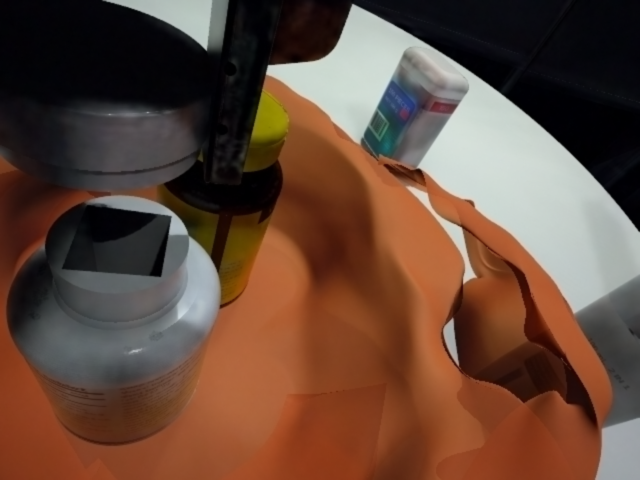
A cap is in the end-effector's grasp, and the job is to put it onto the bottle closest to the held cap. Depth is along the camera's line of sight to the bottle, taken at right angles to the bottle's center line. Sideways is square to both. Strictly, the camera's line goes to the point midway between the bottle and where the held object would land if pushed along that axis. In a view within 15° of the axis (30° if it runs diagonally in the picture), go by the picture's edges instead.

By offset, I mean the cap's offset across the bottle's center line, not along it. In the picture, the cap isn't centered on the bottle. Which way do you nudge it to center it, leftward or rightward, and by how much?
Rightward, 1.5 mm
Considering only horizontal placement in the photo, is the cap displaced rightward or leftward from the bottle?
It's displaced leftward.
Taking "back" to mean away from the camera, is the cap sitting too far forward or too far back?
too far back
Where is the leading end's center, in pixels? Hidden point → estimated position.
[107, 128]
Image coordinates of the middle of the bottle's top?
[122, 239]
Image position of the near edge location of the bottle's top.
[127, 293]
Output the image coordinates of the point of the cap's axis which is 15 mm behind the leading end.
[99, 54]
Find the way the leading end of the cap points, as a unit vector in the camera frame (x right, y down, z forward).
[-0.32, 0.63, 0.70]
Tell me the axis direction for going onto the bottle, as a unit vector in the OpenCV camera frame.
[-0.34, 0.63, 0.70]
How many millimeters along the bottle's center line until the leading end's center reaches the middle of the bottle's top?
30.5 mm
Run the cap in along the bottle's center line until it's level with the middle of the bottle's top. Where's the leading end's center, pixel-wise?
[115, 228]
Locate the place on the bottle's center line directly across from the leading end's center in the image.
[116, 141]
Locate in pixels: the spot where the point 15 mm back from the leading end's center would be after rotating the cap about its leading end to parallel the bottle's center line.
[101, 55]
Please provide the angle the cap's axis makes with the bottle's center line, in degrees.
1°
